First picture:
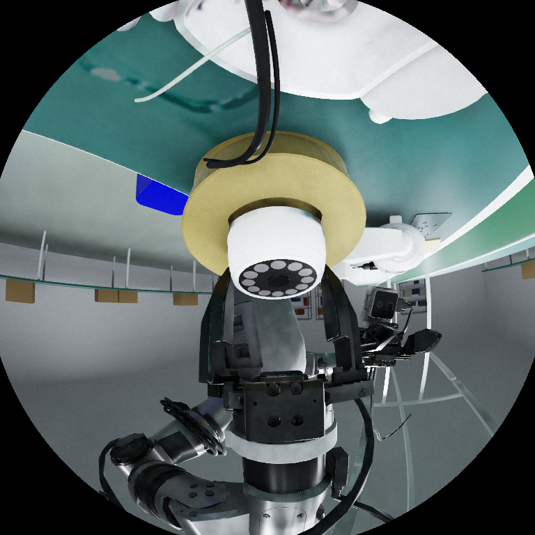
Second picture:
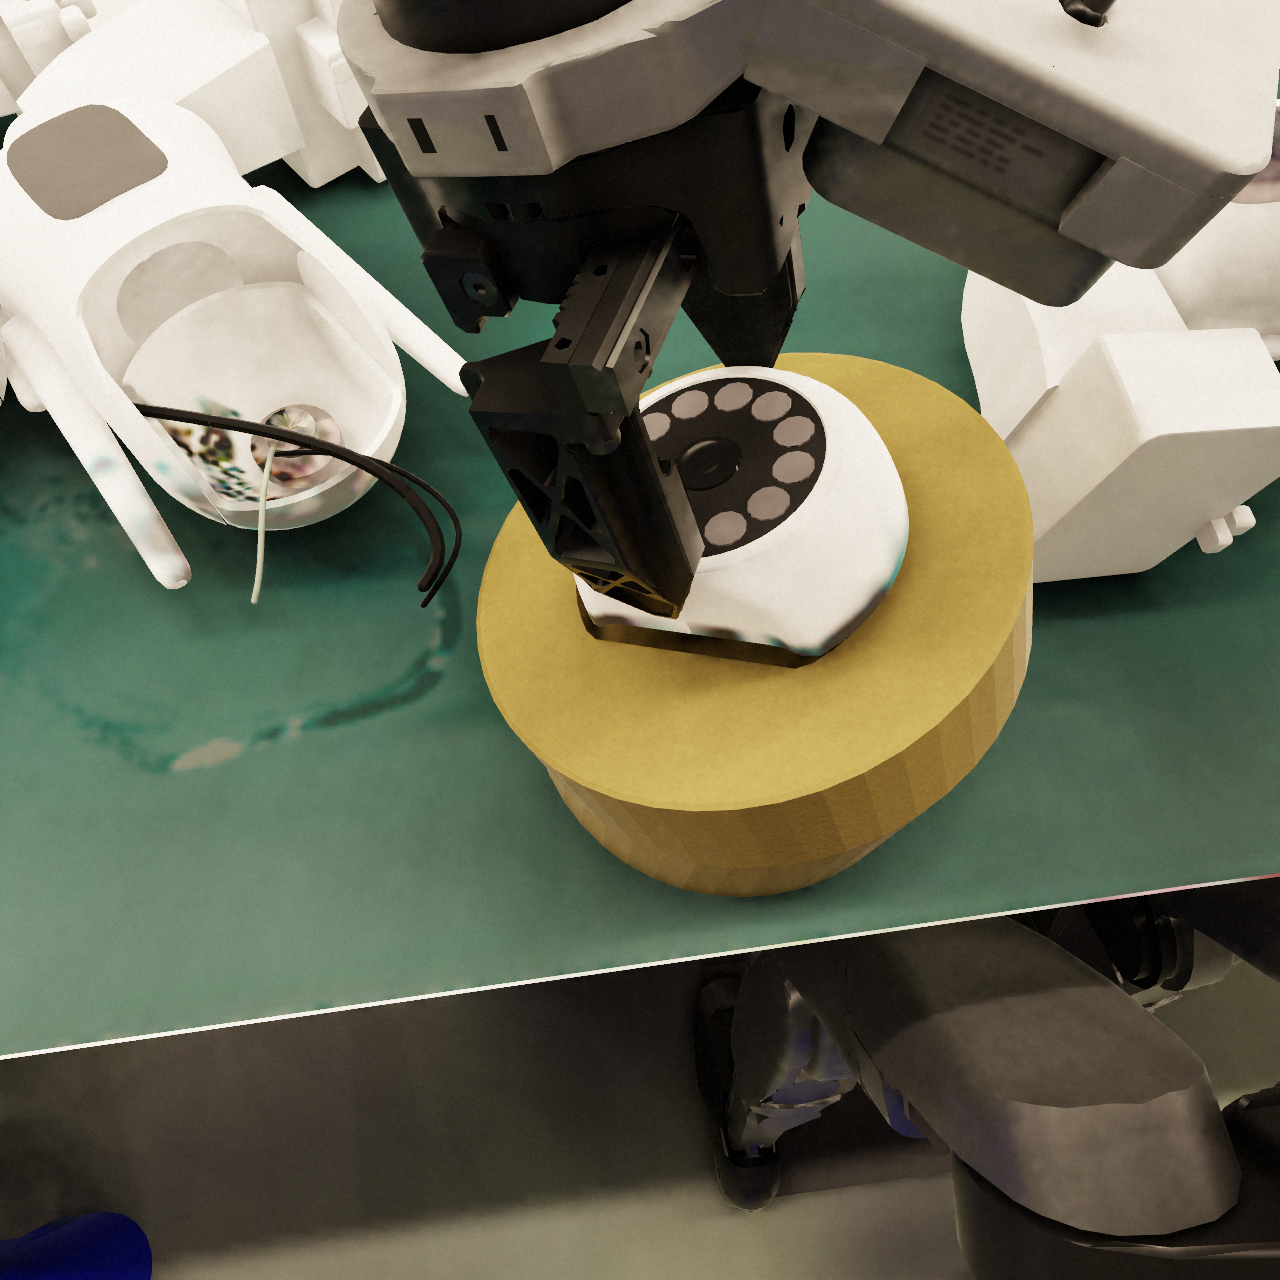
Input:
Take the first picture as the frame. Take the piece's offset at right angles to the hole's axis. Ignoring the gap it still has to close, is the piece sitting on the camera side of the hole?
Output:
No
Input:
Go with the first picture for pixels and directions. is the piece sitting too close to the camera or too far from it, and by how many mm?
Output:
too far from the camera, 3 mm
